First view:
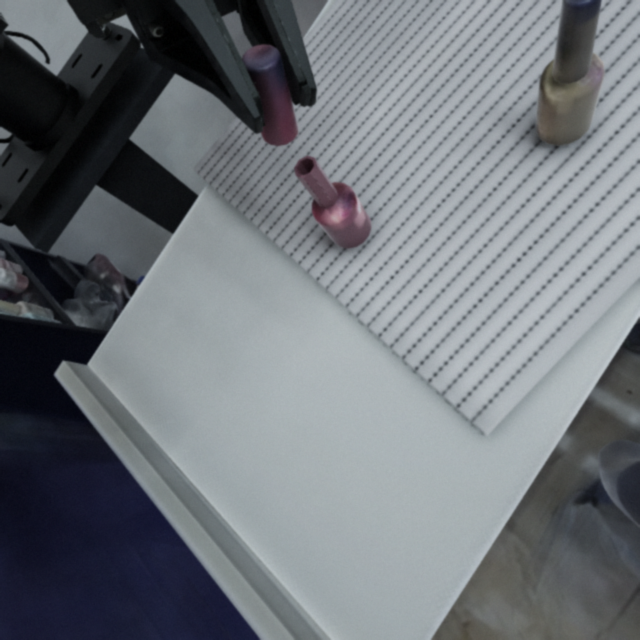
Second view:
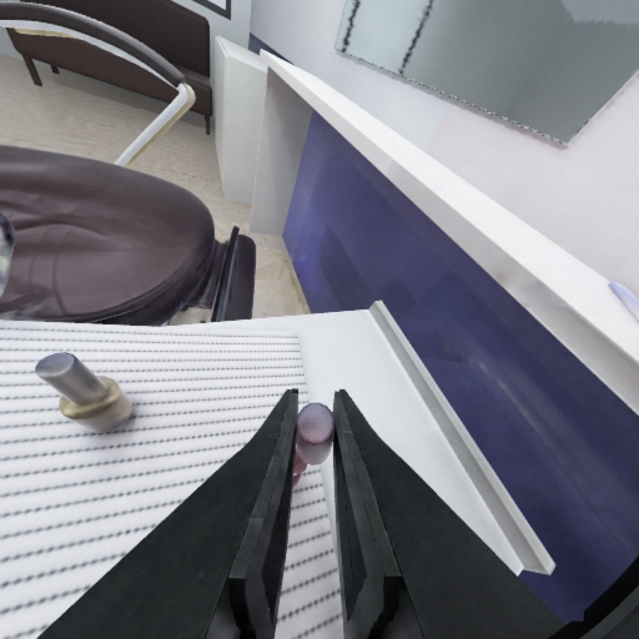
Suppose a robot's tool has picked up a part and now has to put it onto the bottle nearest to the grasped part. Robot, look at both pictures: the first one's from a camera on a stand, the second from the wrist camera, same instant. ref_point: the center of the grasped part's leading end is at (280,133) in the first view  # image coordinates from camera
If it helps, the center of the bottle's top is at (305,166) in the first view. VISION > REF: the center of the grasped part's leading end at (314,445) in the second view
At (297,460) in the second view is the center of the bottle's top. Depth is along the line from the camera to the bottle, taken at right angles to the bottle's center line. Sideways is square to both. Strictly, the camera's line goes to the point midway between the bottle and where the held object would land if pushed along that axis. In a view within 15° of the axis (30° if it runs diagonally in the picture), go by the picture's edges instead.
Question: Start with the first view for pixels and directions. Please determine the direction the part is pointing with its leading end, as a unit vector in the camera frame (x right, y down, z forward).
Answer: [0.13, 0.41, 0.90]

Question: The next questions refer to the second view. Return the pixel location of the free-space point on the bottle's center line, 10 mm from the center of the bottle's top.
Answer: (302,457)

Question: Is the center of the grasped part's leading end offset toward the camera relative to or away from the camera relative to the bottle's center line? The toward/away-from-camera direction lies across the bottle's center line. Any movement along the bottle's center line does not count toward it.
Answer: away

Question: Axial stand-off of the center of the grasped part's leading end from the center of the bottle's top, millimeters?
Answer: 27.2 mm

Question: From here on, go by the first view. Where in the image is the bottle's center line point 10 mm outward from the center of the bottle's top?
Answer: (296,154)

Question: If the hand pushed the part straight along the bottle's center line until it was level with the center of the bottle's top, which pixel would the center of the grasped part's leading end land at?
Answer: (307,170)

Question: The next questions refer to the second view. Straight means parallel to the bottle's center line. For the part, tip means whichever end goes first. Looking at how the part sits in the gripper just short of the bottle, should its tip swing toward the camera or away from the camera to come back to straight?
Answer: Its tip should swing 14° toward the camera.

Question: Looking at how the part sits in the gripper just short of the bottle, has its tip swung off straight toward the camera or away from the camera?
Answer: Its tip has swung 14° away from the camera.

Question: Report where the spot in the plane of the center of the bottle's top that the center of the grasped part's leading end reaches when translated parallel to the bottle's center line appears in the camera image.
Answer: (298,454)

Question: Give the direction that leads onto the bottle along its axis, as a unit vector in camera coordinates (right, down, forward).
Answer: [-0.33, 0.61, 0.72]

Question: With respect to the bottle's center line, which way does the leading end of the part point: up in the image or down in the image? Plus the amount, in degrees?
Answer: 10° down

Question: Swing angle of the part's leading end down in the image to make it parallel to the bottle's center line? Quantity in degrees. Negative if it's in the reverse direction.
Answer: -10
